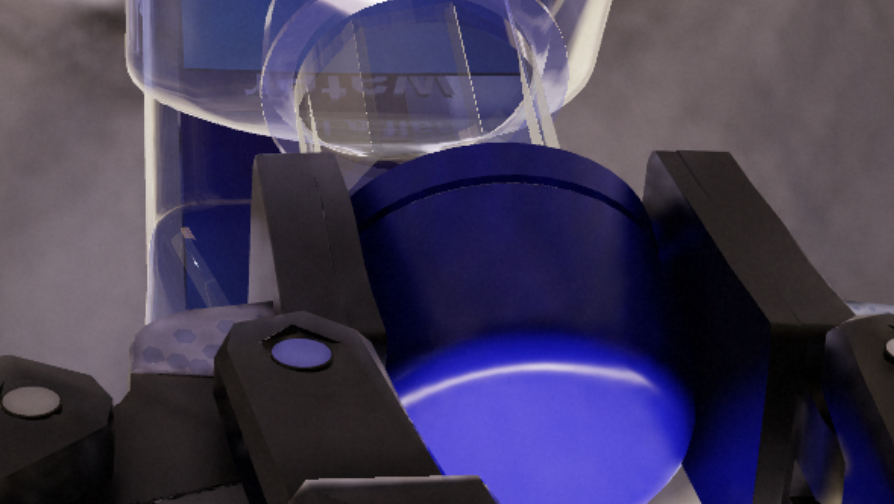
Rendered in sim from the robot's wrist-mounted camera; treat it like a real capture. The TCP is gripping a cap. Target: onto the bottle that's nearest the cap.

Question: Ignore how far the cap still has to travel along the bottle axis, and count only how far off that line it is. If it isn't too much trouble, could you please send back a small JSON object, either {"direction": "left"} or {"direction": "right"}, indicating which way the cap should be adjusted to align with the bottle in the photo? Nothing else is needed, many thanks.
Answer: {"direction": "left"}
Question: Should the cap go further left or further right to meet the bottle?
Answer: left
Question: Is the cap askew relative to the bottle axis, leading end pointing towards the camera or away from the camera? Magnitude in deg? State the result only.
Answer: towards, 2°
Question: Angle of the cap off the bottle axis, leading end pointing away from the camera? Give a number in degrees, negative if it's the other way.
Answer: -2
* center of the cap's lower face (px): (481, 264)
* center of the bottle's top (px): (441, 231)
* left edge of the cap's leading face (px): (314, 292)
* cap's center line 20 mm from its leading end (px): (513, 438)
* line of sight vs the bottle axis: 45°
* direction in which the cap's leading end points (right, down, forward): [-0.01, -0.68, 0.73]
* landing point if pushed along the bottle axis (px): (473, 225)
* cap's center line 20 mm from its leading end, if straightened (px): (517, 432)
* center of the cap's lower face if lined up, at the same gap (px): (448, 270)
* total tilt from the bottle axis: 2°
